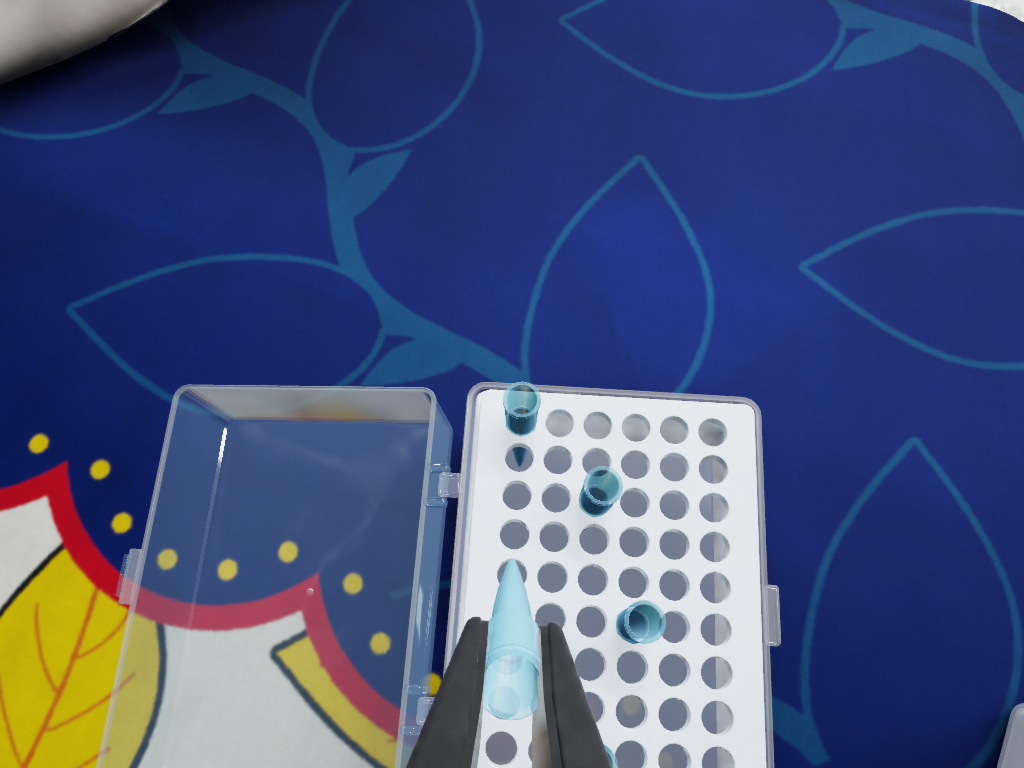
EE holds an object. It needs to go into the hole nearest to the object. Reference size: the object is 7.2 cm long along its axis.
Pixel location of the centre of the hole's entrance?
(511, 574)
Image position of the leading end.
(511, 561)
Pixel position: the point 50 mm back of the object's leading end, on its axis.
(511, 632)
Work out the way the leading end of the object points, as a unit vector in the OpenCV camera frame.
[0.00, 0.00, 1.00]
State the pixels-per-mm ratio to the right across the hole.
3.8
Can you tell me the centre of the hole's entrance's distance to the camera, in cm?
21.4 cm
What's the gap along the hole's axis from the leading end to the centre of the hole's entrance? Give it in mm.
Hard to tell when looking along the axis: probably 27 to 50 mm. A look from the side would settle it.
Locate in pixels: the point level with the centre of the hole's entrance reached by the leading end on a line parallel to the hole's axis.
(512, 574)
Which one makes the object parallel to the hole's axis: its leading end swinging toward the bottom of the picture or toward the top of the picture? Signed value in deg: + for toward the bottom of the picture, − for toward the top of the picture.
19
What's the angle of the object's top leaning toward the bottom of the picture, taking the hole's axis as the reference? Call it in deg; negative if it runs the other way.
19
